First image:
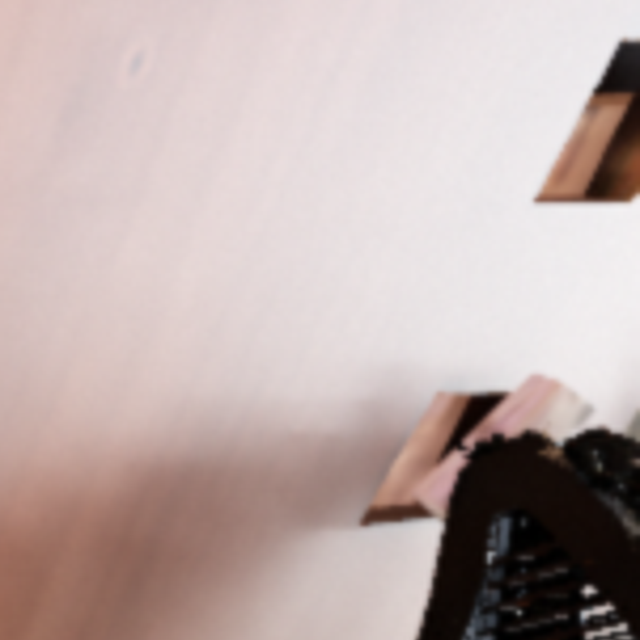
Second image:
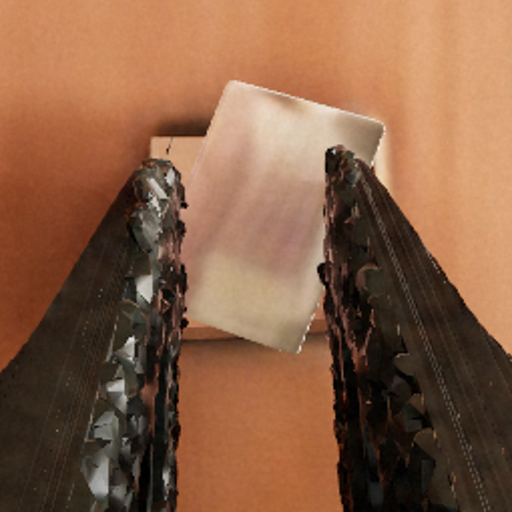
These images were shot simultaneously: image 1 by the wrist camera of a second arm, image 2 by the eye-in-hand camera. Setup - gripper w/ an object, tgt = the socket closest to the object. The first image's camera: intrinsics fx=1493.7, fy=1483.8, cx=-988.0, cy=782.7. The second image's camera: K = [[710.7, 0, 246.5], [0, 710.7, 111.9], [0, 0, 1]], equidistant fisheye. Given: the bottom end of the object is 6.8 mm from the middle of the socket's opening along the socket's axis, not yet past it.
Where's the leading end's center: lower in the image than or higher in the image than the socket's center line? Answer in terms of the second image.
Higher

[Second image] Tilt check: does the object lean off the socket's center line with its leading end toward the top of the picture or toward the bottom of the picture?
Up

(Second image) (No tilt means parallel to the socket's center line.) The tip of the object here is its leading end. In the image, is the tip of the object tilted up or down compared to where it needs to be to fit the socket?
up

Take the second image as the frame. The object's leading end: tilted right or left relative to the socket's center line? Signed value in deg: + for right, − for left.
1
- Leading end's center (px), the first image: [487, 446]
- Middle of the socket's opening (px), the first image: [443, 456]
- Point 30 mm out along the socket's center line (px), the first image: [599, 497]
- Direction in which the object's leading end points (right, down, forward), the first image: [-0.31, -0.58, 0.75]
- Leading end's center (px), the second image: [260, 208]
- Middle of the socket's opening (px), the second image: [261, 235]
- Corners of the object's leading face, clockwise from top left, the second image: [225, 65], [379, 121], [294, 340], [146, 290]
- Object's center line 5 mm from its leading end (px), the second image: [261, 216]
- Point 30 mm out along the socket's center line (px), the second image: [270, 266]
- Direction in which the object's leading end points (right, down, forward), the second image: [0.01, -0.06, 1.00]
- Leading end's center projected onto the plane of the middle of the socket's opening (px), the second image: [259, 205]
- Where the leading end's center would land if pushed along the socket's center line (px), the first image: [453, 437]

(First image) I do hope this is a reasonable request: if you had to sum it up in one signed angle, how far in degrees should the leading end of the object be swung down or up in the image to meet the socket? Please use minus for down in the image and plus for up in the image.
-7°

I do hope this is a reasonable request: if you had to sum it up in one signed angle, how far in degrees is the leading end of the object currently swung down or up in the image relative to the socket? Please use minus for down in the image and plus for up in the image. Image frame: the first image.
+7°
